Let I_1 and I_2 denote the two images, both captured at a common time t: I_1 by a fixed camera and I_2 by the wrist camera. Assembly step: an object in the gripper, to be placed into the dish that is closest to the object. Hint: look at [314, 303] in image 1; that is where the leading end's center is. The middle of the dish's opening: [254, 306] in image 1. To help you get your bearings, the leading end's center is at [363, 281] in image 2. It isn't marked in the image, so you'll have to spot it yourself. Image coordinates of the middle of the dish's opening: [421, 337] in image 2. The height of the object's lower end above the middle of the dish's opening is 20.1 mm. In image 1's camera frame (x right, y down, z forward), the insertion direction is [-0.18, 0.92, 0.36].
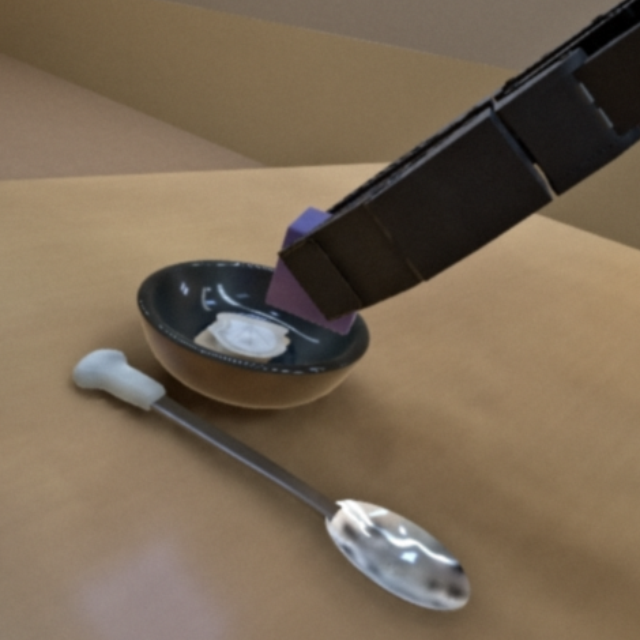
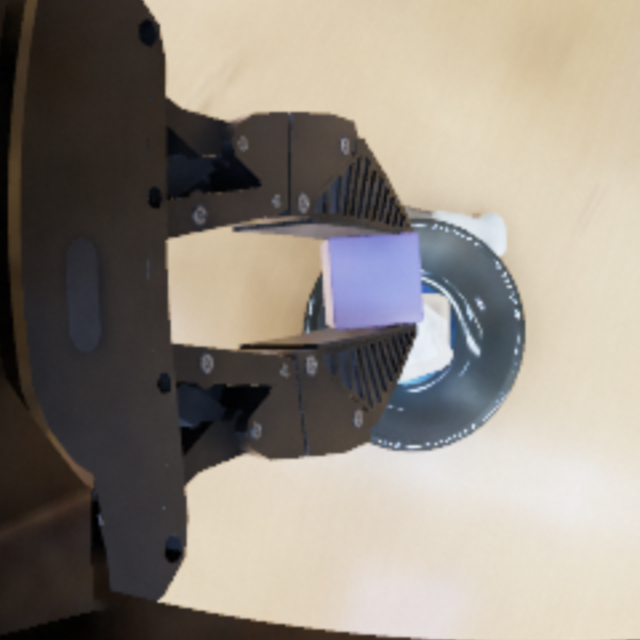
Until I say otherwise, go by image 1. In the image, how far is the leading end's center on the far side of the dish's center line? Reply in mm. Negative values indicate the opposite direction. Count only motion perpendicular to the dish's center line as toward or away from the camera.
-28.4
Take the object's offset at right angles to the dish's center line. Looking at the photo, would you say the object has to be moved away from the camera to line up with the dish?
Yes
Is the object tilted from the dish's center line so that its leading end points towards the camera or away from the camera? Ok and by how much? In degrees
Away, 1°
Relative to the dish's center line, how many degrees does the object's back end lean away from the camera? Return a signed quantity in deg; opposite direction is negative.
-1
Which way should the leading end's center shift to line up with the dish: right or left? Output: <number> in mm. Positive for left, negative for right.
21.7
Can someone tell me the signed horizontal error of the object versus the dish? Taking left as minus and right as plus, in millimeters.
+21.7 mm
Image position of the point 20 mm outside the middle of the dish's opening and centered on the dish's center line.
[264, 261]
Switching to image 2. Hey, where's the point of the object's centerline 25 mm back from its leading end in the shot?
[375, 280]
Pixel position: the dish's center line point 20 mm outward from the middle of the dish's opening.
[438, 341]
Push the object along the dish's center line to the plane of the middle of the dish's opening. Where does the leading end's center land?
[351, 281]
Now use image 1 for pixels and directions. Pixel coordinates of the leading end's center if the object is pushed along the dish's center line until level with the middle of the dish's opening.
[302, 353]
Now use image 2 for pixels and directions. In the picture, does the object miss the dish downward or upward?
It misses upward in the picture.
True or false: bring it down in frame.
True
